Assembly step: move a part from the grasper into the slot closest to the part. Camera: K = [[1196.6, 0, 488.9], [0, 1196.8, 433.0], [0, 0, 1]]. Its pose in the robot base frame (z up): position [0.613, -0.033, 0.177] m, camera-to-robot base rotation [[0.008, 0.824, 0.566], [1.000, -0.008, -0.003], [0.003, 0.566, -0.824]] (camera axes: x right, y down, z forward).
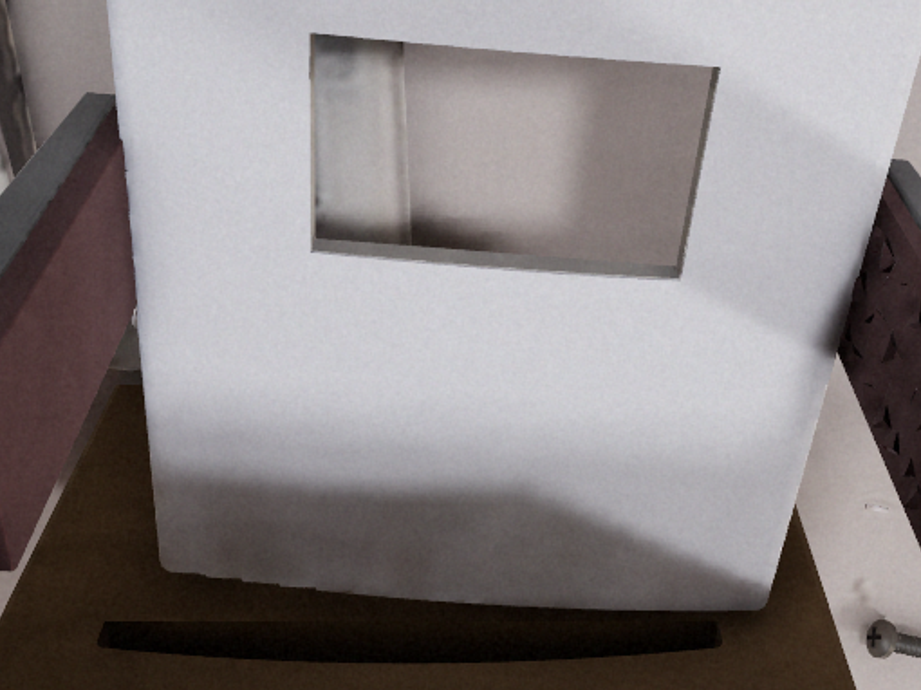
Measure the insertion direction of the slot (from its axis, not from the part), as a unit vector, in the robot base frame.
[1.00, 0.00, 0.00]

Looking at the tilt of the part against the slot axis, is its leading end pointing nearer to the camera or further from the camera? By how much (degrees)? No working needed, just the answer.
0°

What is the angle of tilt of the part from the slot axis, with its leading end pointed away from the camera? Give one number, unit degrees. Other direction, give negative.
0

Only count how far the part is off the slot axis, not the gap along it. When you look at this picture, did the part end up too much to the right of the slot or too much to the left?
right

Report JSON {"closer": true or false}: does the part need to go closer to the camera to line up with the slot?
{"closer": true}

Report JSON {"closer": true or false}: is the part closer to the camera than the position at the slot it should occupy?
{"closer": false}

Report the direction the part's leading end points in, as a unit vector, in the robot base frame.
[1.00, -0.09, 0.01]

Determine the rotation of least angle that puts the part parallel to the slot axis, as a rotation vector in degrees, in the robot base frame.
[0, 1, 5]

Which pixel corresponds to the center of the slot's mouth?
(408, 642)

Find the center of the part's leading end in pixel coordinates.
(465, 589)

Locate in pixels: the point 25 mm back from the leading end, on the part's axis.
(480, 433)

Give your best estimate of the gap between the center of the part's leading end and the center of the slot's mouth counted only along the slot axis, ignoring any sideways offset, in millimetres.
3.6

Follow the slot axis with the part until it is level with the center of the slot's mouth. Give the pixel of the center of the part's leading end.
(466, 610)
